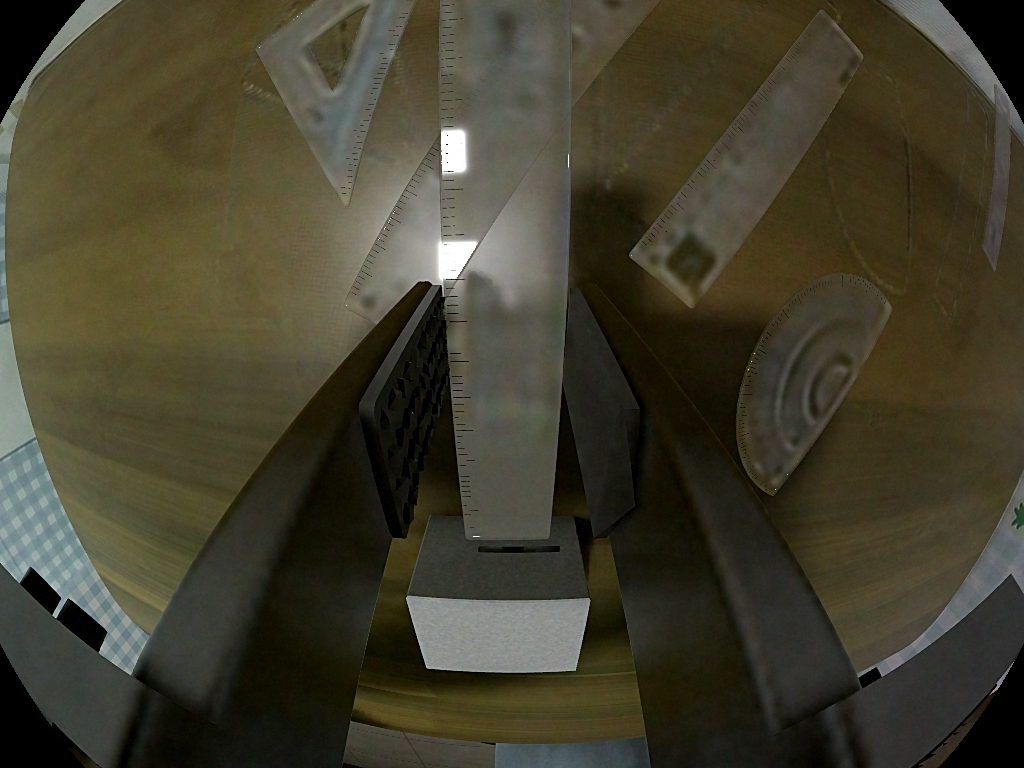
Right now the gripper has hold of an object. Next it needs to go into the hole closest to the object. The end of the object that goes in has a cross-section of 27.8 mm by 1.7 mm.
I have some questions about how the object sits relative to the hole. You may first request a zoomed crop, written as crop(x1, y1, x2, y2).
crop(330, 240, 820, 730)
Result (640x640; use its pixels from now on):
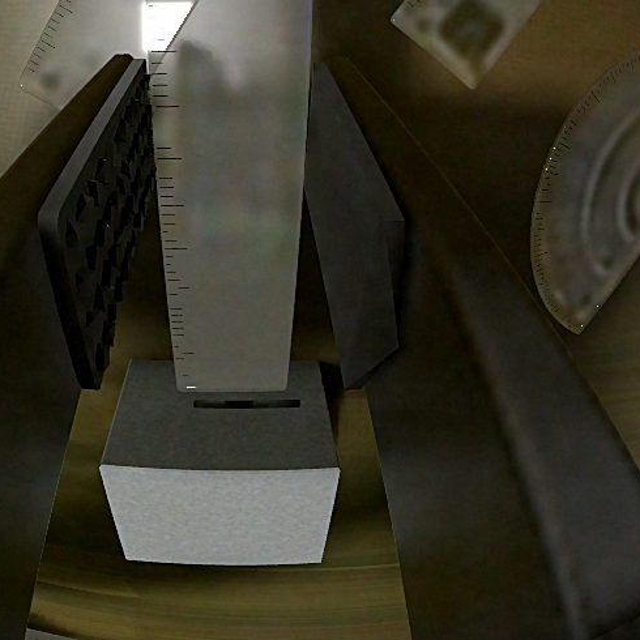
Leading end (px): (231, 391)
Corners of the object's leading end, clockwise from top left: (179, 387), (283, 388), (283, 393), (179, 392)
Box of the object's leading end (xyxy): [179, 387, 283, 393]
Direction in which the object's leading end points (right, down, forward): [0.00, 0.89, 0.46]
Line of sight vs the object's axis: 40 deg
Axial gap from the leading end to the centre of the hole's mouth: 9.8 mm
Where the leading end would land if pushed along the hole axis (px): (231, 418)
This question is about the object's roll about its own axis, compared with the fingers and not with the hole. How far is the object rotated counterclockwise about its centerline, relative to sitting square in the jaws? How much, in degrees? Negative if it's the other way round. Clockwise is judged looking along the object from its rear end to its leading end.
-1
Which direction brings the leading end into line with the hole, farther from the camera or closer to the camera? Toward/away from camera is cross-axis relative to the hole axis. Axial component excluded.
Farther
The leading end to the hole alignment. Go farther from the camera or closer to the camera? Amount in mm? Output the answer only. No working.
Farther, 5.5 mm
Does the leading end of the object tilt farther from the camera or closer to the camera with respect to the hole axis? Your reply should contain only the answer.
Farther
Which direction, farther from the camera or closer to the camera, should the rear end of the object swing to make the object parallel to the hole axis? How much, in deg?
Farther, 9 deg
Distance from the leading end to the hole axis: 7.0 mm
